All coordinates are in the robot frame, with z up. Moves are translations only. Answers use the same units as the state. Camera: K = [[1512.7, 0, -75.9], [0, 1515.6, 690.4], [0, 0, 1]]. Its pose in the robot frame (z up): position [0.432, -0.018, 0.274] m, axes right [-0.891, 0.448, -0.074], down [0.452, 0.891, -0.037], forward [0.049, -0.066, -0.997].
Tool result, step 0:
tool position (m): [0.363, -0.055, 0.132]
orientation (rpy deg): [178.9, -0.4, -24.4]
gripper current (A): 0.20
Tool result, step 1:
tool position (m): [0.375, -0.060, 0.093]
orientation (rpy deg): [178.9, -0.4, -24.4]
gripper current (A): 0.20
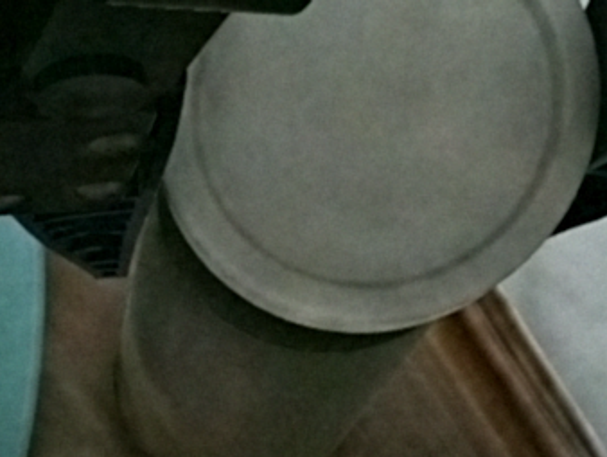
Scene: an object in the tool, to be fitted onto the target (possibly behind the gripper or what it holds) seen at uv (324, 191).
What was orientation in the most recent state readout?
[178.9, -0.4, -24.4]
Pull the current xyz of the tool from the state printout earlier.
[0.375, -0.060, 0.093]
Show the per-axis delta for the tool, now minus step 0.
[0.012, -0.005, -0.039]
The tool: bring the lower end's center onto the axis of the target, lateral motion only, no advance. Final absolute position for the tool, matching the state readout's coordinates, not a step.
[0.373, -0.062, 0.093]
